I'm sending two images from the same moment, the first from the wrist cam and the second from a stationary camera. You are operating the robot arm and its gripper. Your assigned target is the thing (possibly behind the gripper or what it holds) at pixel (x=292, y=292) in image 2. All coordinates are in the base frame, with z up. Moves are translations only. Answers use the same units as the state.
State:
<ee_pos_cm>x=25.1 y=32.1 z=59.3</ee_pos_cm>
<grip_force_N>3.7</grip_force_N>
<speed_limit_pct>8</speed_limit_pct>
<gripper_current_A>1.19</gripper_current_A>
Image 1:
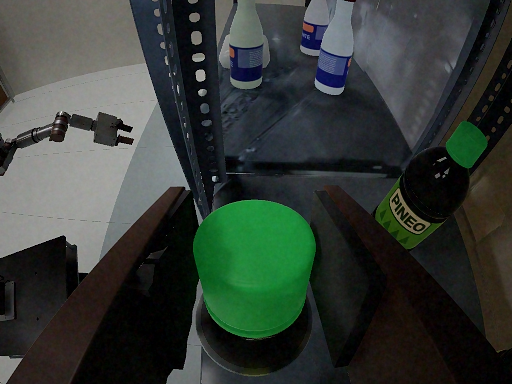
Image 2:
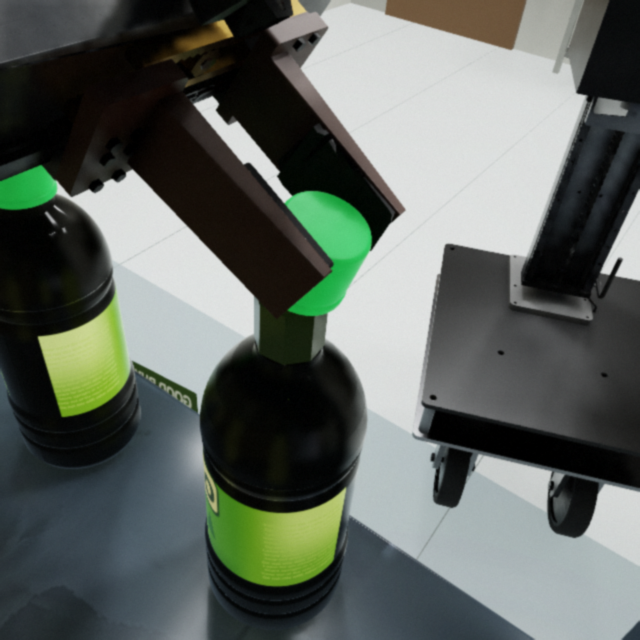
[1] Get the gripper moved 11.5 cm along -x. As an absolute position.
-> x=13.6 y=32.1 z=59.3
